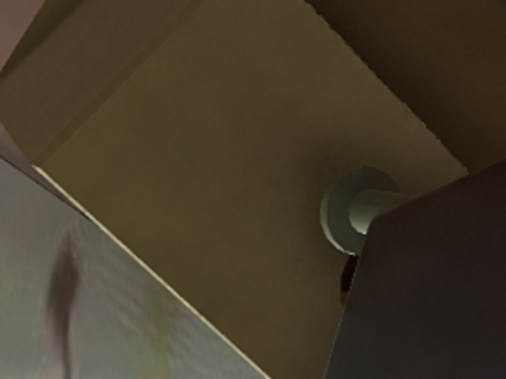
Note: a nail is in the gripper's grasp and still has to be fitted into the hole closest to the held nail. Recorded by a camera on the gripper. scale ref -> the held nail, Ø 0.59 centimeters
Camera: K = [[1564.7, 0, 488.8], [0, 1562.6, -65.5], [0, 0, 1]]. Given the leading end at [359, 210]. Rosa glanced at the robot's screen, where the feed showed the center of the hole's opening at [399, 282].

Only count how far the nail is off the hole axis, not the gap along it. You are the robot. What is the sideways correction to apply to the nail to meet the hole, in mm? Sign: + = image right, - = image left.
+4.8 mm

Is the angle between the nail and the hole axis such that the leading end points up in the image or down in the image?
Down

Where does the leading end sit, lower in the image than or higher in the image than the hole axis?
Higher

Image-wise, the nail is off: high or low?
High

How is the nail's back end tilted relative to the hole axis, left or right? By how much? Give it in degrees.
Right, 9°

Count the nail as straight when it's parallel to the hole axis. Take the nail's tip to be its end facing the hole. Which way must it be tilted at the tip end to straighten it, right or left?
right

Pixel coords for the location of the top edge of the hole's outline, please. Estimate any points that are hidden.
[399, 220]

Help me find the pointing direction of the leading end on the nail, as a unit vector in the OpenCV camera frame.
[-0.54, 0.07, 0.84]

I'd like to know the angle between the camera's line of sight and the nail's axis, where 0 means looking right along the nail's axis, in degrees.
29°

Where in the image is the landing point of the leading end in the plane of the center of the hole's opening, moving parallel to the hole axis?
[335, 194]
